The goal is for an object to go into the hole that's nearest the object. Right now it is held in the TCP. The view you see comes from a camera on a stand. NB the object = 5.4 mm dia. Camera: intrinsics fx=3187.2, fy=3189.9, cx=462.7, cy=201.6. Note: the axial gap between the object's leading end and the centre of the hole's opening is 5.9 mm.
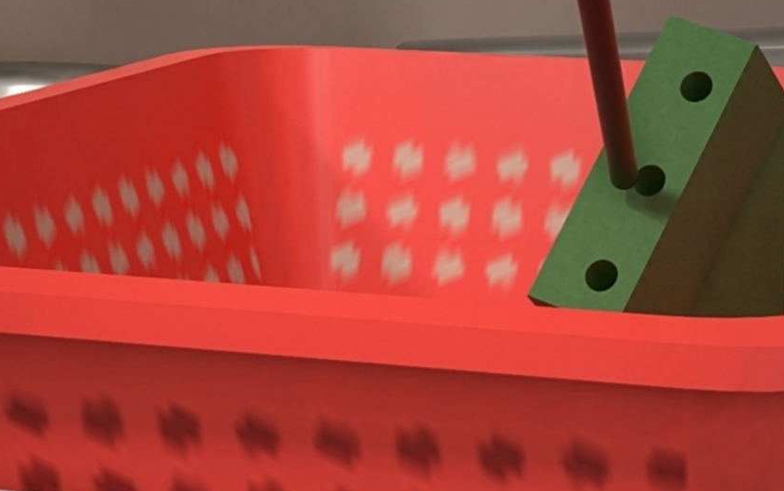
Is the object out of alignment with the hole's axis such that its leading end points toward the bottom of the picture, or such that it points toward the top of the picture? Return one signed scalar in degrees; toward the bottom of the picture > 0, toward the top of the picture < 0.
1
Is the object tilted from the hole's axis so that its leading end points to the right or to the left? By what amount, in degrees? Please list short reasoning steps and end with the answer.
Leading end at [624, 177]
50 mm back along its center line: [603, 55]
If it were straight, that would be at [543, 66]
The difference has a component of 58.5 px to the right
At about 5.65 px/mm, that's 58.5 / 5.65 = 10.4 mm
Its rear end leans asin(10.4 / 50) = 12° that way, so its leading end points to the left
So: Left, 12 degrees
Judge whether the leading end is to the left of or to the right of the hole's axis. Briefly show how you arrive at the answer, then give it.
Leading end at [624, 177], hole at [649, 180]
Gap along the axis ≈ 5.9 mm
Pushed straight in, it lands at [633, 189]
Its miss has a component of 16.4 px to the left
Scale that way ≈ 5.21 px/mm
Offset = 16.4 / 5.21 = 3.1 mm
So: Left
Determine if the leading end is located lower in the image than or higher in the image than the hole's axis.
Lower
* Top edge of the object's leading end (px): [624, 164]
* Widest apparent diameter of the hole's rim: 34 px
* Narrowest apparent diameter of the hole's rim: 30 px
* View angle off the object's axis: 25 degrees
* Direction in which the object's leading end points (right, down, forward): [0.12, 0.41, 0.90]
